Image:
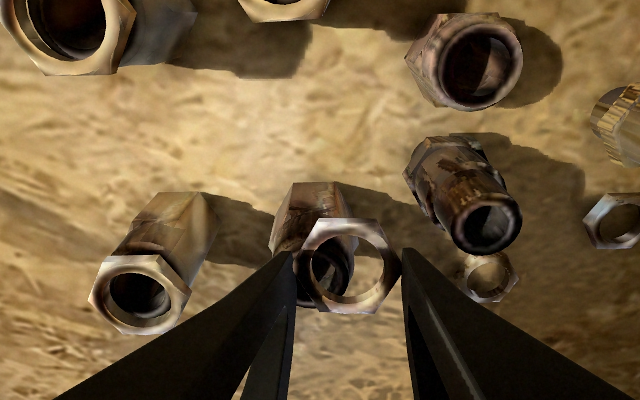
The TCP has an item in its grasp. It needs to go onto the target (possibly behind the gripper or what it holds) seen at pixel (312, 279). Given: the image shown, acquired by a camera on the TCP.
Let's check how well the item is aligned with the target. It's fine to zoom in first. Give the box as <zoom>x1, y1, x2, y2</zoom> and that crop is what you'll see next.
<zoom>230, 110, 490, 370</zoom>
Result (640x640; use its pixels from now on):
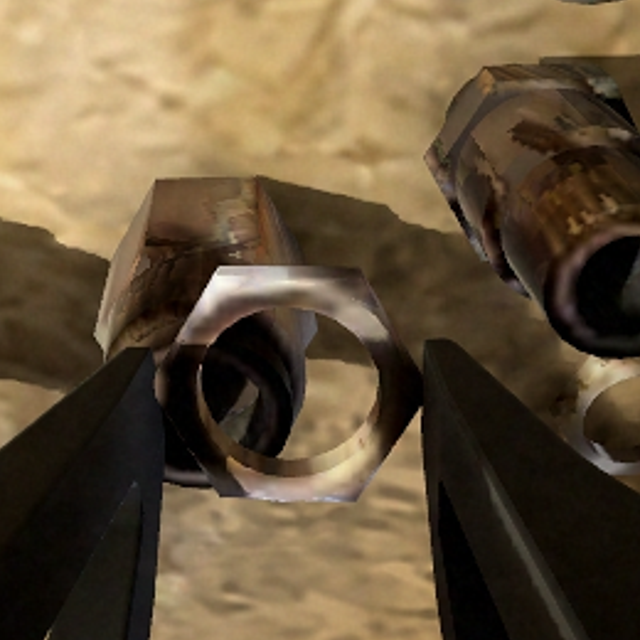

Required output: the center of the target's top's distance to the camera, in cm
12.2 cm

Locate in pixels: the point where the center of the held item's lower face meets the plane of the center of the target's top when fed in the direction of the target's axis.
[285, 347]

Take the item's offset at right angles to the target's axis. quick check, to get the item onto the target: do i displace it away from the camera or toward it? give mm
away from the camera, 9.0 mm

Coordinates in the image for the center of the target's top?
[203, 416]

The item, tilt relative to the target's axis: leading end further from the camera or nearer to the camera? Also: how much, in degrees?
further, 9°

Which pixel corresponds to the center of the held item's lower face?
[288, 378]

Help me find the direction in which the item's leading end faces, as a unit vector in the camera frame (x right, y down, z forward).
[0.08, -0.26, 0.96]

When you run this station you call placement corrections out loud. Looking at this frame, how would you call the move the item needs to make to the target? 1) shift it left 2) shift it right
1

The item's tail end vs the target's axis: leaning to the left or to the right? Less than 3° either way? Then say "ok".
left

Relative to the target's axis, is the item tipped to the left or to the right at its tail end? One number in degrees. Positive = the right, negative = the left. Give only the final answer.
-4
